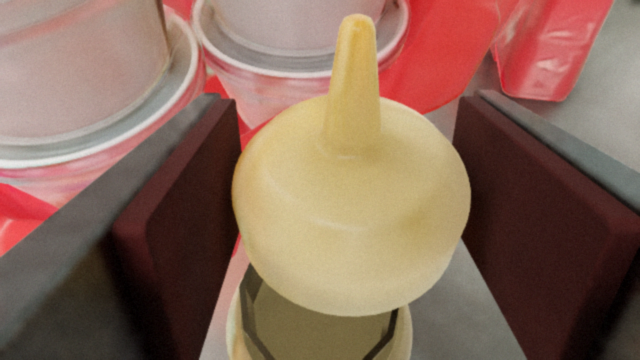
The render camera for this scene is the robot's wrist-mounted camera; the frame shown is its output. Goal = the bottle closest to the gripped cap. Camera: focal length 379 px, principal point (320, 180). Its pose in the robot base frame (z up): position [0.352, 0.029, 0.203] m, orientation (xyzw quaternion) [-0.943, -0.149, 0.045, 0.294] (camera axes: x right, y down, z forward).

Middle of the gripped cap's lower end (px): (347, 217)
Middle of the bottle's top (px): (319, 290)
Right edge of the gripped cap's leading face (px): (453, 223)
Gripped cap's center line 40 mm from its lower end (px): (357, 26)
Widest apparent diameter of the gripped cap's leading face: 212 px
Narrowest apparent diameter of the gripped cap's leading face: 172 px
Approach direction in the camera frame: [0.00, 0.57, 0.82]
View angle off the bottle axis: 18°
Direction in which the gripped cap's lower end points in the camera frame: [0.02, 0.67, 0.74]
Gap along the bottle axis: 0.0168 m
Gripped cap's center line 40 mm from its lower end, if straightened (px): (367, 50)
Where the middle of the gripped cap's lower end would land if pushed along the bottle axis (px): (342, 251)
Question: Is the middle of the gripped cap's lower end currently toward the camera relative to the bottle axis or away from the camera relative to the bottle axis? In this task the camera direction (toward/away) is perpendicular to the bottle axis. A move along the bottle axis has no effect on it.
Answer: Away
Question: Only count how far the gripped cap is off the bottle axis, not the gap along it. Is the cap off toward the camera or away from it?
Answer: away
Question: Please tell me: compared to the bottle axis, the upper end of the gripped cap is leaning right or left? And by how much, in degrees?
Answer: Left, 2°
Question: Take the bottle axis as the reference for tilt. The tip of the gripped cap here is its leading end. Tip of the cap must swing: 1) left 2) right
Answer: 1
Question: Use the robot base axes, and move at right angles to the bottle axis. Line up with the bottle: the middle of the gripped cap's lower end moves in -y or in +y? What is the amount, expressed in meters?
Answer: -y, 0.0107 m
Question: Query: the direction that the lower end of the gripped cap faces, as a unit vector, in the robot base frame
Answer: [0.06, -0.12, -0.99]
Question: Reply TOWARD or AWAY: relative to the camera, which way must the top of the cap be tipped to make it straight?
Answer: TOWARD
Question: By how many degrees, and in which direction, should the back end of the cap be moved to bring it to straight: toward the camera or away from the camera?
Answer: 7°, toward the camera
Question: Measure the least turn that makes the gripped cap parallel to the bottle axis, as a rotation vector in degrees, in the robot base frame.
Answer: [7, 4, 0]
